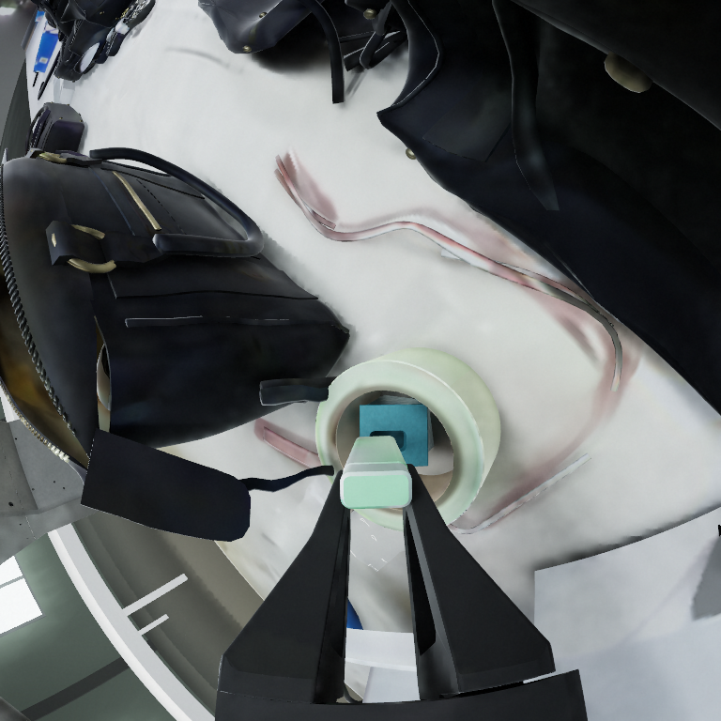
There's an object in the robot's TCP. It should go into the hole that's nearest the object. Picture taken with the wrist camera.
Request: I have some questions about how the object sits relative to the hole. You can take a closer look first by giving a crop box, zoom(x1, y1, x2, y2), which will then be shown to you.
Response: zoom(290, 380, 410, 500)
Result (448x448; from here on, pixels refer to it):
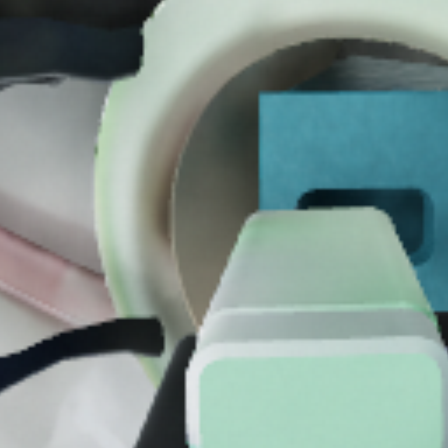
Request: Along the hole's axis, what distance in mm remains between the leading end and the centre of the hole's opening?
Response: Unclear from nearly end-on: roughly 8 to 30 mm. A look from the side would help.
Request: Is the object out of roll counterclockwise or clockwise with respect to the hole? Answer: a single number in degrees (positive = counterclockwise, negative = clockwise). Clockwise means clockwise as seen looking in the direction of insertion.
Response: 1
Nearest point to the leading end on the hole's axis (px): (368, 236)
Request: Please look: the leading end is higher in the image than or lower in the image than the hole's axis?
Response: Lower
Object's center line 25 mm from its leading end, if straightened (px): (316, 264)
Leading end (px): (317, 248)
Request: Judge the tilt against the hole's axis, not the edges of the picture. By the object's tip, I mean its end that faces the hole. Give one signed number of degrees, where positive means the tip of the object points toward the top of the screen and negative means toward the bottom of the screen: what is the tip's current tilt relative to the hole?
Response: 4
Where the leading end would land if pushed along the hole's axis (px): (319, 238)
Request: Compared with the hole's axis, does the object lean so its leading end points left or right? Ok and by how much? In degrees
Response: Left, 1°
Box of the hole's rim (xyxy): [294, 187, 434, 268]
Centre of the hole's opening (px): (364, 227)
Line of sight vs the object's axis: 8°
